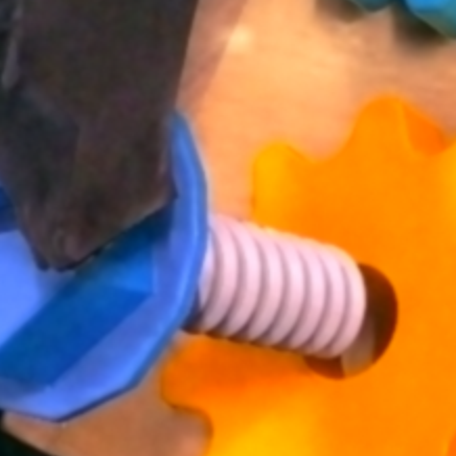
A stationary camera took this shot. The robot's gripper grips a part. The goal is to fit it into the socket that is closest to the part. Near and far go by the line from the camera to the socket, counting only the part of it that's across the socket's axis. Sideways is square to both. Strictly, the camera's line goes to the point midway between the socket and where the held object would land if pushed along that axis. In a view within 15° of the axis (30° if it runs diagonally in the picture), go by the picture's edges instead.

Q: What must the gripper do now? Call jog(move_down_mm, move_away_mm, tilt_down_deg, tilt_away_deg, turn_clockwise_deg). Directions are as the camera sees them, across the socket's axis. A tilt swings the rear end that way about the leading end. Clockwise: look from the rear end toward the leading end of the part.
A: jog(0.6, 0.3, -7, 6, 0)
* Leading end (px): [331, 309]
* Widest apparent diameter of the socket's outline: 120 px
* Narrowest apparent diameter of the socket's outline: 93 px
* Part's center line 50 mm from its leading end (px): [38, 240]
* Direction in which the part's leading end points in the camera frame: [0.62, 0.07, 0.78]
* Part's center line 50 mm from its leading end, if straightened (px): [28, 160]
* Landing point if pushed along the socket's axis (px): [350, 318]
